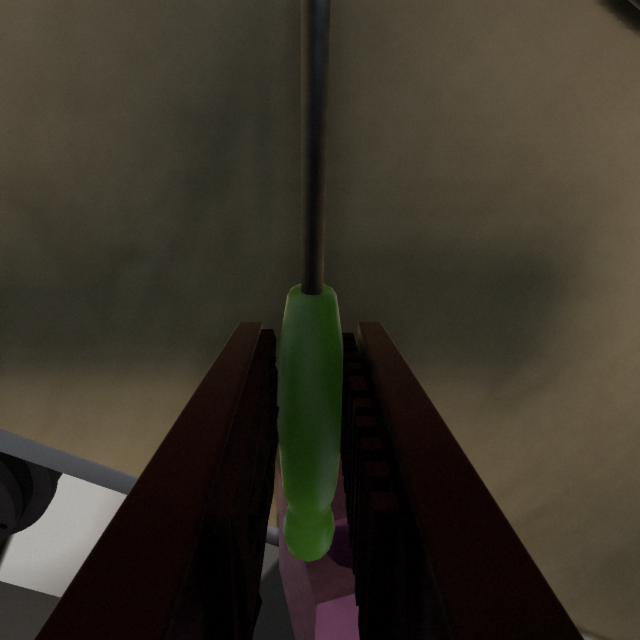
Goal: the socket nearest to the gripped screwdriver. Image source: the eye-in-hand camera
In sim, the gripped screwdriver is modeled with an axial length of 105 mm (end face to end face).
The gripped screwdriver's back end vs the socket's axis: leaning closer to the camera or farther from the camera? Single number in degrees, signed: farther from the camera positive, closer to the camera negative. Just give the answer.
0
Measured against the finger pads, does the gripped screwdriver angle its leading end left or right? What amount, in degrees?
1° left
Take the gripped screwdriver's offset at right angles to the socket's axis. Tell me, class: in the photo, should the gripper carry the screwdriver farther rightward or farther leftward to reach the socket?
It should carry it farther rightward.
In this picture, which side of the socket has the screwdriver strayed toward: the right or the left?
It has strayed toward the left.
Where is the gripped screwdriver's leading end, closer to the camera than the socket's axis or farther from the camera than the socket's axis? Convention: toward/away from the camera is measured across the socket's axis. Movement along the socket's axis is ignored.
Closer
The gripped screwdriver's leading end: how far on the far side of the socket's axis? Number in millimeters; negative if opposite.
-8
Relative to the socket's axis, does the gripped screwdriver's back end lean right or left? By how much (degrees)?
1° left
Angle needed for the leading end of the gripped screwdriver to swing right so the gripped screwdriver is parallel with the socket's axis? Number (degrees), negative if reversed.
-1
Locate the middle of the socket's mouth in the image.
(351, 541)
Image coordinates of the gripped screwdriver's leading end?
(308, 542)
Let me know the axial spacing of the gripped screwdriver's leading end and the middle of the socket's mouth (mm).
10
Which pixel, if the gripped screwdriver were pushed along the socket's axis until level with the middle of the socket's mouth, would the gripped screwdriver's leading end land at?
(307, 572)
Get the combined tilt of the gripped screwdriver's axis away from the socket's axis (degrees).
1
